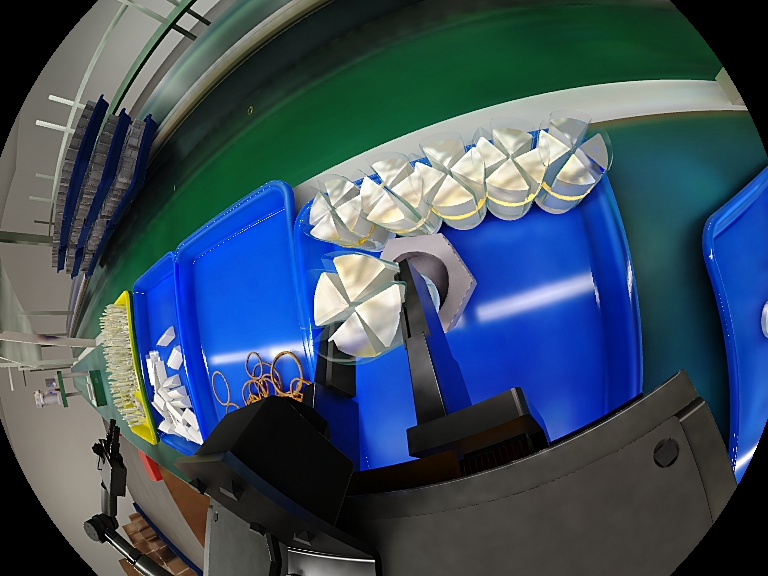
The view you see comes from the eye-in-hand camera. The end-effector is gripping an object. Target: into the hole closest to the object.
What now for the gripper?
Shift the object 11 mm toward the top of the picture. Then slide it straight in.
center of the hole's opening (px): x=416, y=284
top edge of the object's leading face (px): x=411, y=272
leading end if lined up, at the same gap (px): x=412, y=283
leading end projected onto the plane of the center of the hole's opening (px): x=414, y=301
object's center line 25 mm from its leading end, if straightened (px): x=396, y=303
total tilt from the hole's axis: 2 degrees
